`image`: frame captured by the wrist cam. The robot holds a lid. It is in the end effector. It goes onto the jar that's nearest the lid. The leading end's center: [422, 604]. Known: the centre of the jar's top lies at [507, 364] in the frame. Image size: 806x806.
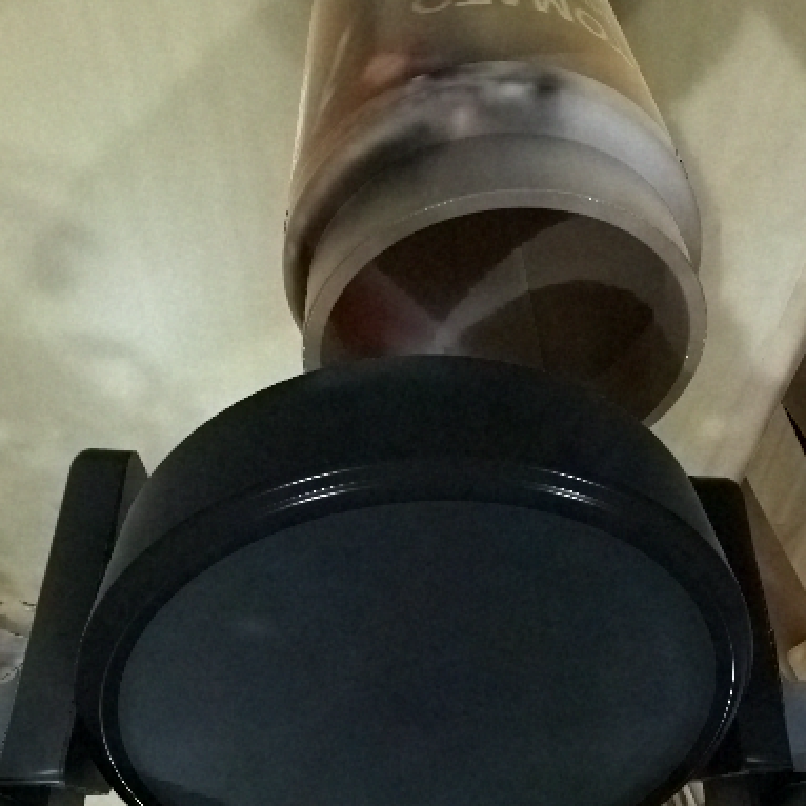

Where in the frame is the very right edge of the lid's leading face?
[706, 569]

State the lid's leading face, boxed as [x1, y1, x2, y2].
[115, 353, 707, 775]

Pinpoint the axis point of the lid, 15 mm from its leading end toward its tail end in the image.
[427, 705]

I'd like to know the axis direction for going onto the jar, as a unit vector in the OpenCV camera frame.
[-0.09, -0.74, 0.67]

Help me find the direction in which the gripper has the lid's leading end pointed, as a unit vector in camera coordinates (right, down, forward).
[-0.10, -0.55, 0.83]

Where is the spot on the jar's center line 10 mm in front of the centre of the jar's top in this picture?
[514, 409]

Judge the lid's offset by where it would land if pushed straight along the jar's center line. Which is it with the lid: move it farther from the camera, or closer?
Move it farther from the camera, 1.4 mm.

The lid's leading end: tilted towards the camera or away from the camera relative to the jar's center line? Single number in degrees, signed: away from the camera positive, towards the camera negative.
14

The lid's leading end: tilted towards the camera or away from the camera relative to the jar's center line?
Away

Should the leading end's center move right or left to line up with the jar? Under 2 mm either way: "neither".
Right

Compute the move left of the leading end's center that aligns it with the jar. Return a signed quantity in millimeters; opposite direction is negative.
-15.4
